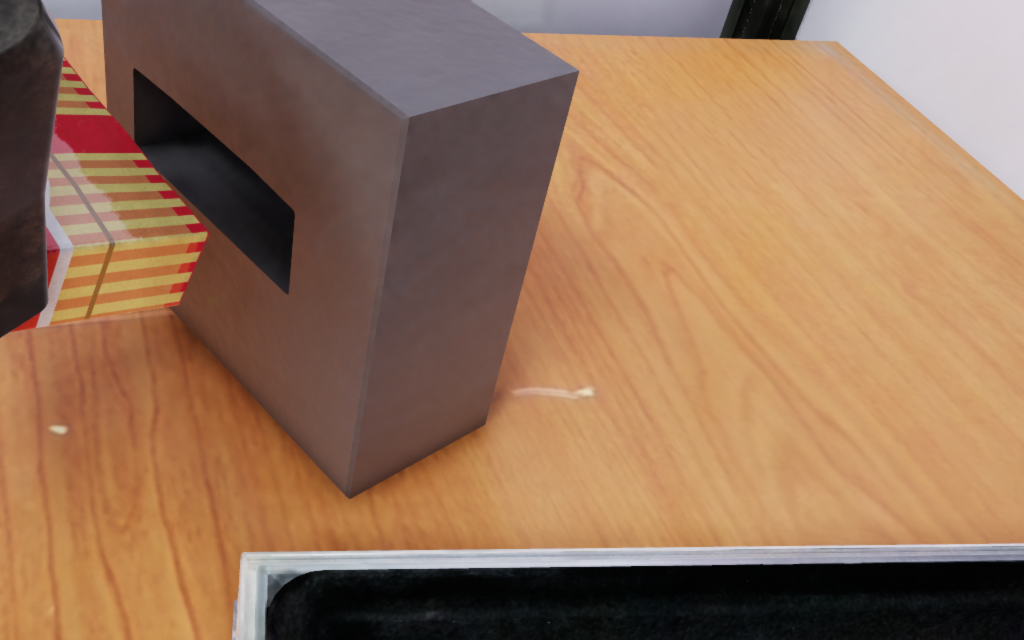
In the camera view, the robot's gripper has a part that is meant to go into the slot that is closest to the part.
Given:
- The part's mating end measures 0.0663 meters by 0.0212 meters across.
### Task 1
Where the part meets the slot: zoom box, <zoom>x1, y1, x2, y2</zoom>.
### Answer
<zoom>0, 0, 510, 510</zoom>
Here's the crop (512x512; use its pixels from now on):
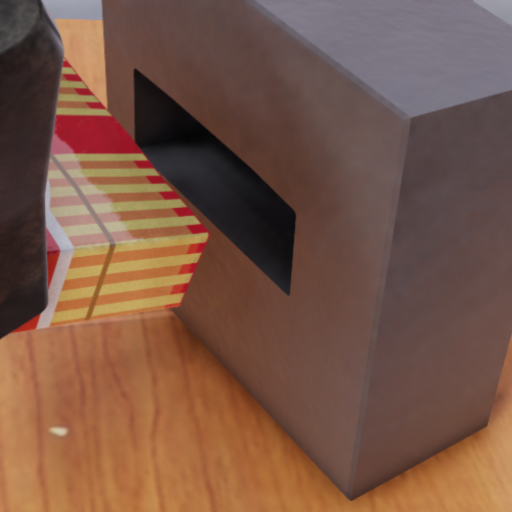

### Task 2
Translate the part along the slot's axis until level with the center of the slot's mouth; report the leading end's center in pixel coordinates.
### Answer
(212, 147)

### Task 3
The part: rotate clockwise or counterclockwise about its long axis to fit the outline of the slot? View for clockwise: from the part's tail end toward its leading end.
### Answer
Counterclockwise

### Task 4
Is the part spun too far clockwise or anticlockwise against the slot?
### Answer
clockwise

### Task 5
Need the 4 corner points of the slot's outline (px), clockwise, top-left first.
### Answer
(132, 62), (296, 208), (289, 297), (135, 149)

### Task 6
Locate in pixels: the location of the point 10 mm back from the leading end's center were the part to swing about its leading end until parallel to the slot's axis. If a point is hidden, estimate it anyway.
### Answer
(74, 182)

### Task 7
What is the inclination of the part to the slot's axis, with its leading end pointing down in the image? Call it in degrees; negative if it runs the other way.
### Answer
10

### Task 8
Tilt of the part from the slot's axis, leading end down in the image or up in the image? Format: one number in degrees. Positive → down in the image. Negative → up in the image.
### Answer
10

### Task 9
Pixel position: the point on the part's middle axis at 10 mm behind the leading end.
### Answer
(75, 173)

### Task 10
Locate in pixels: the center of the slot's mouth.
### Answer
(208, 175)

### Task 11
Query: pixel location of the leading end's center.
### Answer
(118, 171)

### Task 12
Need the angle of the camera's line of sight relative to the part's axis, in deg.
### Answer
58

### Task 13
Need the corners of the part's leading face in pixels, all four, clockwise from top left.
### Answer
(58, 44), (213, 232), (182, 306), (36, 119)

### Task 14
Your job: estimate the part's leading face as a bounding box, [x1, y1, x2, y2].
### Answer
[36, 44, 213, 306]

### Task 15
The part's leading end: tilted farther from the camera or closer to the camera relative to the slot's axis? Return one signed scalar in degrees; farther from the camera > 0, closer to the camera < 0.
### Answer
11

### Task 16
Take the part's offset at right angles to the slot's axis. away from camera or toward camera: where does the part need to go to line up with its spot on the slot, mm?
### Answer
away from camera, 7 mm

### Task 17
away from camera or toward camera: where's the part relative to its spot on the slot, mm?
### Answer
toward camera, 7 mm

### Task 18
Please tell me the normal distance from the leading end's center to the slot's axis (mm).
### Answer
9
